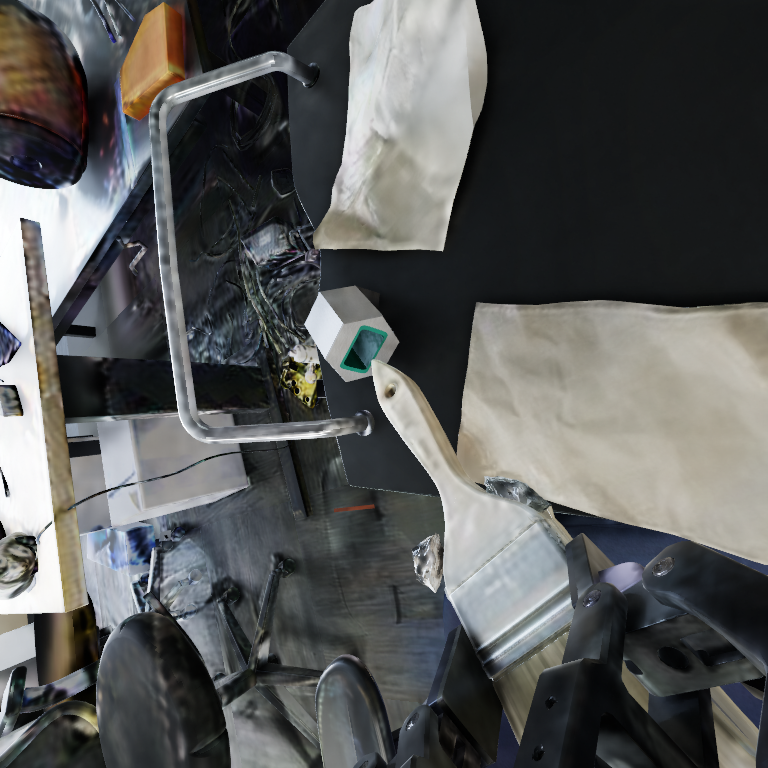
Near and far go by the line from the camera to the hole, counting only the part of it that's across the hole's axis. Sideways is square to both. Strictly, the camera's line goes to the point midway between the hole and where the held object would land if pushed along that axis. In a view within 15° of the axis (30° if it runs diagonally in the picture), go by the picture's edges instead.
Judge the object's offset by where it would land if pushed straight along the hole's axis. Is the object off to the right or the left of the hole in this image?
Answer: The right
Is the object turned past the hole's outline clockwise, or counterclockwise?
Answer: clockwise
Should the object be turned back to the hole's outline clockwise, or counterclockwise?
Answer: counterclockwise
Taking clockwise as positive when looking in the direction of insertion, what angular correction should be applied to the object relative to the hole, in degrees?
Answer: -10°
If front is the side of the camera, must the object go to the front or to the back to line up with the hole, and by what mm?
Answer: To the front, 4.5 mm.
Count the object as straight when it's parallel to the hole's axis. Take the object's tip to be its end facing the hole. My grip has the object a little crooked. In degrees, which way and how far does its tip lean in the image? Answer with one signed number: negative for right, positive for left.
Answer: -3°
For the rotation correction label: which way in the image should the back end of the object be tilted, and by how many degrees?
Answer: Right, 3°
